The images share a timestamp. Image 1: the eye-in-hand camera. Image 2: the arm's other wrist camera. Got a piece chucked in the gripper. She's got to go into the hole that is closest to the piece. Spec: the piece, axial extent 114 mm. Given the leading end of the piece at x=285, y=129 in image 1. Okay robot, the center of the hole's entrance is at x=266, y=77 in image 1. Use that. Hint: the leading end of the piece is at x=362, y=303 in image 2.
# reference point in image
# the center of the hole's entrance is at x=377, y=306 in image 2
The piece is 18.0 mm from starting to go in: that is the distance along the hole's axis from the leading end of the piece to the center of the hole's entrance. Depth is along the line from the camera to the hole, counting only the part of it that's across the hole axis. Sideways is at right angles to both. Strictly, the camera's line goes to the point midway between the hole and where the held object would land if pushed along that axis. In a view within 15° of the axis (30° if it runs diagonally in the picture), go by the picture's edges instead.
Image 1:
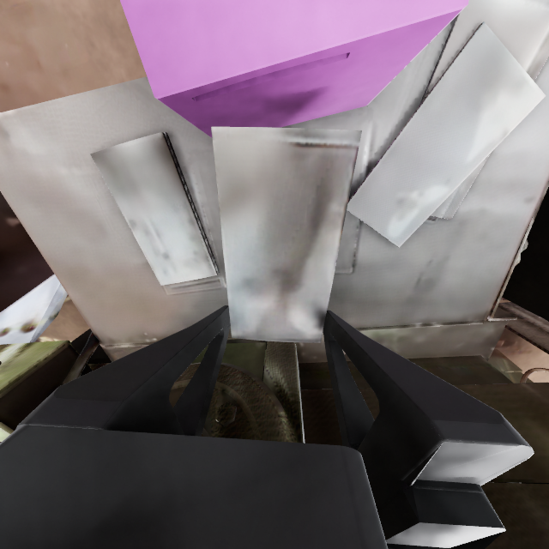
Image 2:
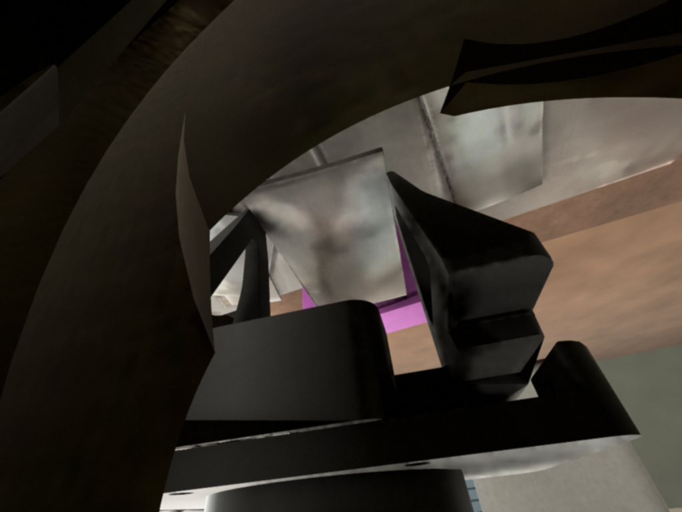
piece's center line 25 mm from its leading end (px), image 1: x=282, y=196
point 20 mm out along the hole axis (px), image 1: x=276, y=140
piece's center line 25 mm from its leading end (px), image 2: x=355, y=284
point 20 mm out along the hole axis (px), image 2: x=366, y=295
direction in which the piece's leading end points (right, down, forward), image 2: [0.25, 0.58, 0.78]
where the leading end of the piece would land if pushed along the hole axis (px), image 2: x=372, y=312
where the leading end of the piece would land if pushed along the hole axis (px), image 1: x=277, y=68

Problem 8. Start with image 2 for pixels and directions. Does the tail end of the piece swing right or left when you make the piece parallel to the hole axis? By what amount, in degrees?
left, 11°

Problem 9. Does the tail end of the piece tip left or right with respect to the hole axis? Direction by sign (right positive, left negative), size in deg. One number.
11

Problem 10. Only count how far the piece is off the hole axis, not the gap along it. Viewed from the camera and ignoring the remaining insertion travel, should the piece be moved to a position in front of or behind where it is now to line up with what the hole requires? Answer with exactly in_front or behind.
behind

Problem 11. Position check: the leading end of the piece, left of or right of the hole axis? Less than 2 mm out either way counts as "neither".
left

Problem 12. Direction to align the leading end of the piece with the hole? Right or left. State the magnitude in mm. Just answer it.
right, 6 mm
